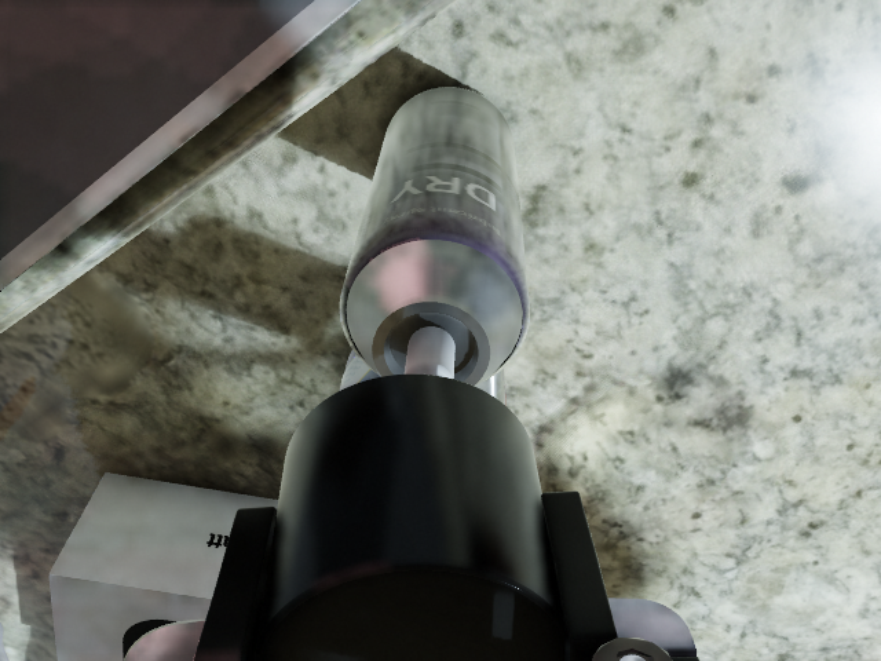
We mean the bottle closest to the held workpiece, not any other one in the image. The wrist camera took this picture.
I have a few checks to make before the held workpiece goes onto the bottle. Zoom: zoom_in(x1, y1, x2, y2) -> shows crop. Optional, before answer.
zoom_in(220, 260, 580, 620)
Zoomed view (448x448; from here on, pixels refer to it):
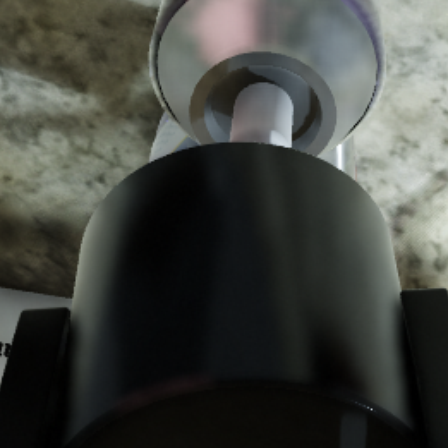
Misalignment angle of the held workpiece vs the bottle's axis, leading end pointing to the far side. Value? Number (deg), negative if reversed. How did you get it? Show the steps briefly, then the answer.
If it were straight, the held workpiece would be seen about 42° from end-on
It's seen about 43° from end-on
Its rear end leans 43 - 42 = 1° to the far side, so its leading end points to the near side
Answer: -1
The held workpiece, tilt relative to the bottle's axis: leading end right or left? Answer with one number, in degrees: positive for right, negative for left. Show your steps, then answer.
Leading end at [237, 265]
30 mm back along its center line: [240, 412]
If it were straight, that would be at [222, 408]
The difference has a component of 18.0 px right
At about 7.04 px/mm, that's 18.0 / 7.04 = 2.6 mm
Its rear end leans asin(2.6 / 30) = 5° that way, so its leading end points left
Answer: -5
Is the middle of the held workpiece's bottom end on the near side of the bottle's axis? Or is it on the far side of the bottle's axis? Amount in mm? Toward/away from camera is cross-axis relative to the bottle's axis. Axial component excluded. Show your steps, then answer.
Leading end at [237, 265], bottle at [259, 156]
Gap along the axis ≈ 31.5 mm
Pushed straight on, it lands at [248, 153]
Its miss has a component of 1.5 px to the near side
Scale that way ≈ 4.23 px/mm
Offset = 1.5 / 4.23 = 0.4 mm
Answer: 0.4 mm to the near side
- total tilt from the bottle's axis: 5°
